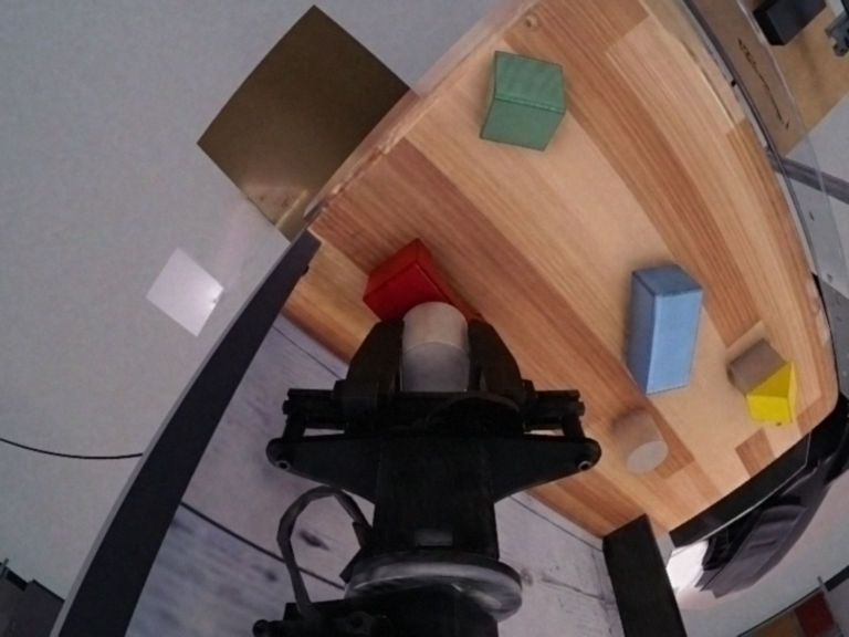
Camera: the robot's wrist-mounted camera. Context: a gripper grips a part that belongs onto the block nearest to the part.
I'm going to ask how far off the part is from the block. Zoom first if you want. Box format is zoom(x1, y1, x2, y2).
zoom(330, 200, 570, 440)
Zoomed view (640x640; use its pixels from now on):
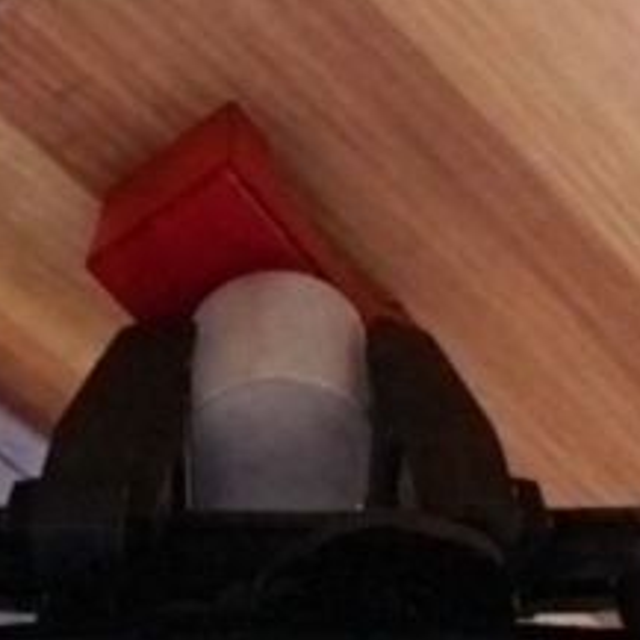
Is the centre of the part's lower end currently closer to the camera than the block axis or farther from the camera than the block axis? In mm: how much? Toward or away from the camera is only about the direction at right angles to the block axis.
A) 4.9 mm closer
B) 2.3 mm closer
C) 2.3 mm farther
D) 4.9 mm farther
B
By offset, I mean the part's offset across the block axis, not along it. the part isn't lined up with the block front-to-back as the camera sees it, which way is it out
forward, toward the camera
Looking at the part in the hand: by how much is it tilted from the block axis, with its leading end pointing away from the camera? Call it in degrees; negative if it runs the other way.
-1
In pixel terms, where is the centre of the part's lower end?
[276, 348]
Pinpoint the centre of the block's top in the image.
[272, 350]
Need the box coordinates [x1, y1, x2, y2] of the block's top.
[79, 159, 449, 509]
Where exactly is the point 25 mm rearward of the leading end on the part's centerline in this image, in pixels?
[276, 444]
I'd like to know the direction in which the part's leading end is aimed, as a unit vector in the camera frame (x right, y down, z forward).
[0.02, -0.51, 0.86]
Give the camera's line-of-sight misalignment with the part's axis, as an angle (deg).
32°
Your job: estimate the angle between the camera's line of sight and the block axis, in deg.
32°
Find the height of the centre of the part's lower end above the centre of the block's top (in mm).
3.2 mm
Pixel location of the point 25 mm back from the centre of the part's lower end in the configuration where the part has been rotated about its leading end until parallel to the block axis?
[277, 442]
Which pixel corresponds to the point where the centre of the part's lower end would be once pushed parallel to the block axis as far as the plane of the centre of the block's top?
[276, 338]
